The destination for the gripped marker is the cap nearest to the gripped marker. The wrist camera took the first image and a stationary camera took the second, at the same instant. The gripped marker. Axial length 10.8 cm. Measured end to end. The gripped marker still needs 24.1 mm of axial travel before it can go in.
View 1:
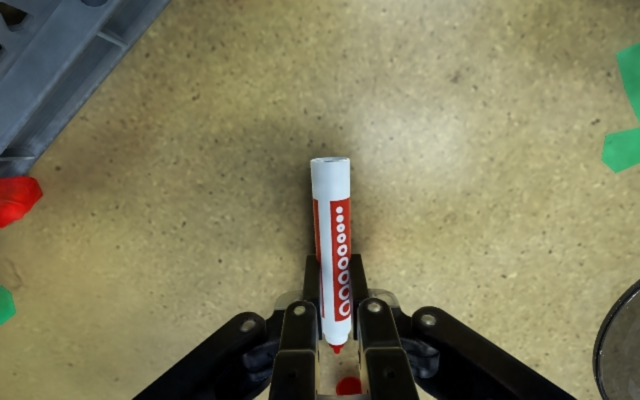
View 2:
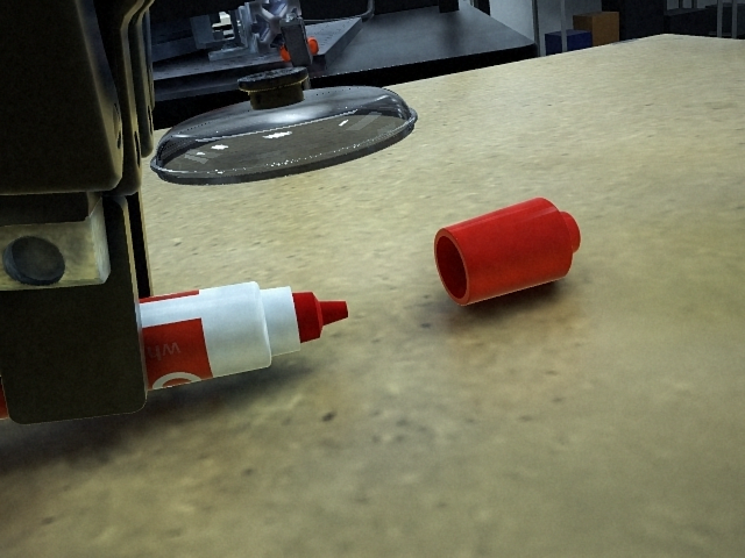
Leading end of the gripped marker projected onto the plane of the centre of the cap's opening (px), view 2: [458, 275]
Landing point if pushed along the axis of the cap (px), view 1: [344, 387]
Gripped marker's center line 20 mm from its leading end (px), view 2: [241, 327]
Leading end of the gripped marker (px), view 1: [337, 351]
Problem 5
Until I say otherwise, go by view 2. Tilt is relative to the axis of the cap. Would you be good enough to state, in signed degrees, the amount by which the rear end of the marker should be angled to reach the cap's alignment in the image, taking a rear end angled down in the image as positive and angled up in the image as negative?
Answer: +7°
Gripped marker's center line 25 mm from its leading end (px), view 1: [335, 313]
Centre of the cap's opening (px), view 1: [349, 387]
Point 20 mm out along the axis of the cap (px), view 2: [360, 294]
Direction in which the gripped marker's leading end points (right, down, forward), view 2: [0.97, -0.16, 0.17]
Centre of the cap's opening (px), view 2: [451, 267]
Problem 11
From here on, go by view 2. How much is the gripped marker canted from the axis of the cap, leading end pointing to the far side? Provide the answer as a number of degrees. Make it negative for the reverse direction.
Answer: -6
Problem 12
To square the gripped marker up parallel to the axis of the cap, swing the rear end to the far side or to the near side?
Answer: Near side
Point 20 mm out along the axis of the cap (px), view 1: [343, 358]
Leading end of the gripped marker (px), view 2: [346, 309]
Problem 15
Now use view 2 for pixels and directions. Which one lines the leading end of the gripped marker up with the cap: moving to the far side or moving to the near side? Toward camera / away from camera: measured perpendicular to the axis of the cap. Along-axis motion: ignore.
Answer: Far side
